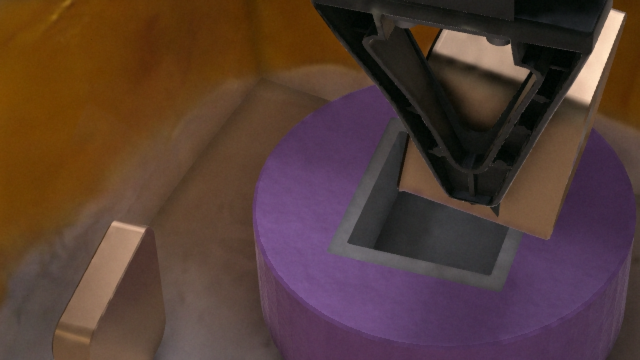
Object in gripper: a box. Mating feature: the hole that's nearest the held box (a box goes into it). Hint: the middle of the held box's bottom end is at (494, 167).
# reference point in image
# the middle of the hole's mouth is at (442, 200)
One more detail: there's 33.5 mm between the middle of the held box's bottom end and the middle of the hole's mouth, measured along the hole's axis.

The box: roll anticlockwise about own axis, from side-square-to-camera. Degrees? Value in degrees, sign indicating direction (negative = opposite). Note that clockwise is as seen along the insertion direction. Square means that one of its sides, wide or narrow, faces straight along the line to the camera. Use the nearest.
-5.9
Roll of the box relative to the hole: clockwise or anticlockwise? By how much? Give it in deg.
0.5° clockwise
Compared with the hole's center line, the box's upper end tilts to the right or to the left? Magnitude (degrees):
9.1° right
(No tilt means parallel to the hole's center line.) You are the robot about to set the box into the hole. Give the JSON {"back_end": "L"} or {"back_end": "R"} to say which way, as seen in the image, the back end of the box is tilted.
{"back_end": "R"}
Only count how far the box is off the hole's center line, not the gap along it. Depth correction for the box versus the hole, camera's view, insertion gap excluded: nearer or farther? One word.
farther
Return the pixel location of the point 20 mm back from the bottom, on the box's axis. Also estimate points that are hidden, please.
(509, 111)
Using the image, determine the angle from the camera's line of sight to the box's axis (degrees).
46.8
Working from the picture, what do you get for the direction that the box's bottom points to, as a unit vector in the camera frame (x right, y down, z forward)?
[-0.12, 0.70, 0.71]
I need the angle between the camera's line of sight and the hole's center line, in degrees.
44.4
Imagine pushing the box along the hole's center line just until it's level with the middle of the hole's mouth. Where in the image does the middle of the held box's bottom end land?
(490, 254)
